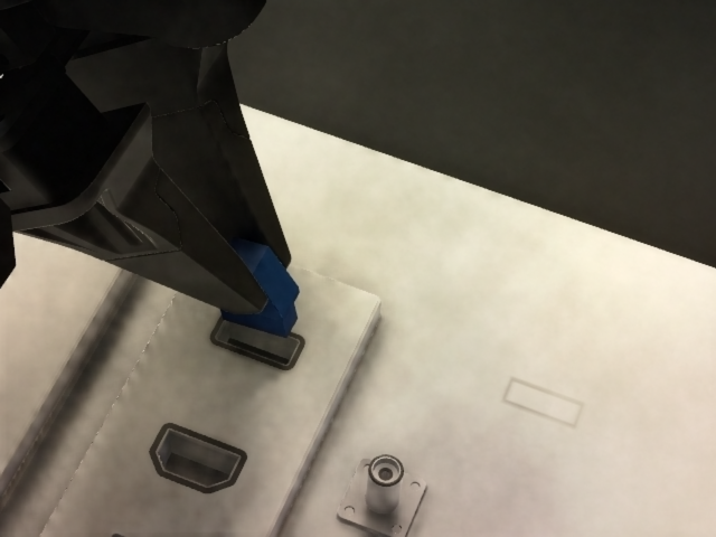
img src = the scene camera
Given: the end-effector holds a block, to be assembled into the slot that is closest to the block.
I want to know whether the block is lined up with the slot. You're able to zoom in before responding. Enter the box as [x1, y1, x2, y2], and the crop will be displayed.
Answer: [180, 230, 340, 390]
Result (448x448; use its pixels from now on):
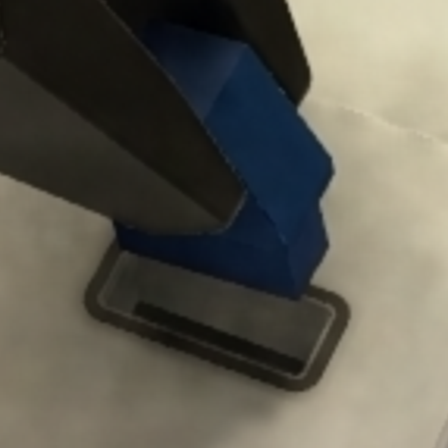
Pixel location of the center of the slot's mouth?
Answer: (217, 306)
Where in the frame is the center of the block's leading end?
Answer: (224, 247)
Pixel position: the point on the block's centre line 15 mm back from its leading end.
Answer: (196, 145)
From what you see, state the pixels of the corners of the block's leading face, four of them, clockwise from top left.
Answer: (152, 193), (330, 245), (298, 302), (119, 249)
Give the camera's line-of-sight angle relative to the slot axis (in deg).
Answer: 31°
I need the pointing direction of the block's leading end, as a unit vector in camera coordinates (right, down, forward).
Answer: [0.12, 0.62, 0.78]
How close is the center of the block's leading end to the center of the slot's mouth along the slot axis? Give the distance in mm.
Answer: 5 mm
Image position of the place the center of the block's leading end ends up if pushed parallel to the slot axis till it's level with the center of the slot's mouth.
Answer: (224, 277)
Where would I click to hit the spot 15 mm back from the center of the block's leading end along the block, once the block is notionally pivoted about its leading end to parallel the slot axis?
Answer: (224, 156)
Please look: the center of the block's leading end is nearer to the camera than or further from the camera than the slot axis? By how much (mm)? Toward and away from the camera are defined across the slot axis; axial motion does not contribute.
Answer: Further, 3 mm
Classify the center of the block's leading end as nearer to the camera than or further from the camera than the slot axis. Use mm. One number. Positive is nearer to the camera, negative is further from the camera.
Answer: -3
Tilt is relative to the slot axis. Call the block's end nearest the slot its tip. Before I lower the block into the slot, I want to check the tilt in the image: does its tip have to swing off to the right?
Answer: No
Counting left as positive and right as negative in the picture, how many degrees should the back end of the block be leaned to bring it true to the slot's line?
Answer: -9°
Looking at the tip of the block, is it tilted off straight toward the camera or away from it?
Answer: Toward
